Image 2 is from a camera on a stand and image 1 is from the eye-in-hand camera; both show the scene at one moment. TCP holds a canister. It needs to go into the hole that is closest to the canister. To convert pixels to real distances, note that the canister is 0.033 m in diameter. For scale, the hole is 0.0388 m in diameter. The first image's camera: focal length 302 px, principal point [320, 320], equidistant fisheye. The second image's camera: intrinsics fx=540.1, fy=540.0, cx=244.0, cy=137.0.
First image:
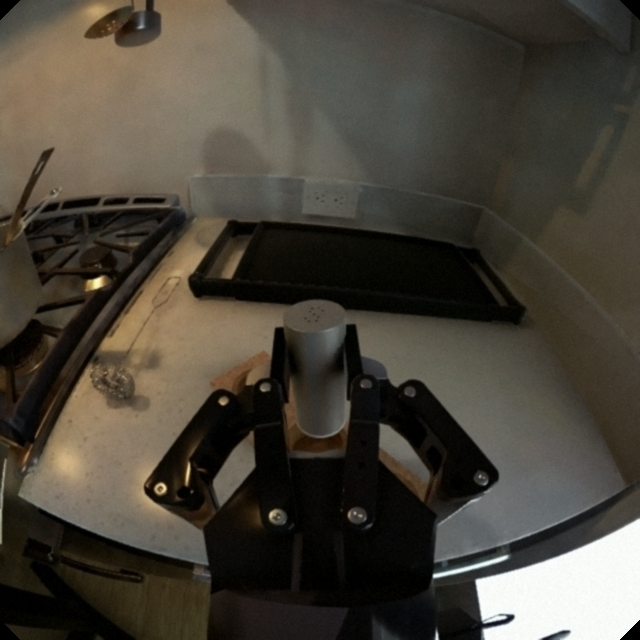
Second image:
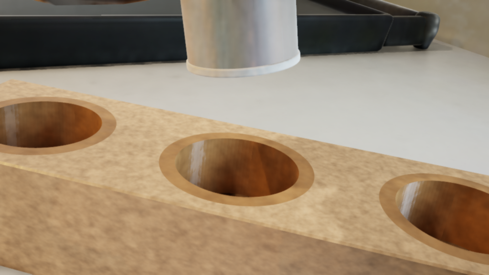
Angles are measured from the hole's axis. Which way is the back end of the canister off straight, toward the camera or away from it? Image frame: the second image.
Away from the camera, by 2°.

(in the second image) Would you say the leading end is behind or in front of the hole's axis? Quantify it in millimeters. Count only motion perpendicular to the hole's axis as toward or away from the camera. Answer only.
1.6 mm behind
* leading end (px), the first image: [320, 418]
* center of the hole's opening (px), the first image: [317, 443]
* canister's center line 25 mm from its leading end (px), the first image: [319, 392]
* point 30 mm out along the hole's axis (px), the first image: [321, 423]
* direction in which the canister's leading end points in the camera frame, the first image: [0.05, 0.85, 0.52]
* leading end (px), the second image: [243, 62]
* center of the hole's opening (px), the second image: [237, 164]
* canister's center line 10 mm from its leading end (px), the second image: [240, 28]
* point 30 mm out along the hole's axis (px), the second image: [248, 72]
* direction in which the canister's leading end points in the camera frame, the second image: [0.08, 0.93, 0.36]
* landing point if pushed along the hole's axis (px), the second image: [232, 161]
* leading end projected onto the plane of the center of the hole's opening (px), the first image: [316, 440]

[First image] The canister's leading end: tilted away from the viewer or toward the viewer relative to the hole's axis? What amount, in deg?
7° toward
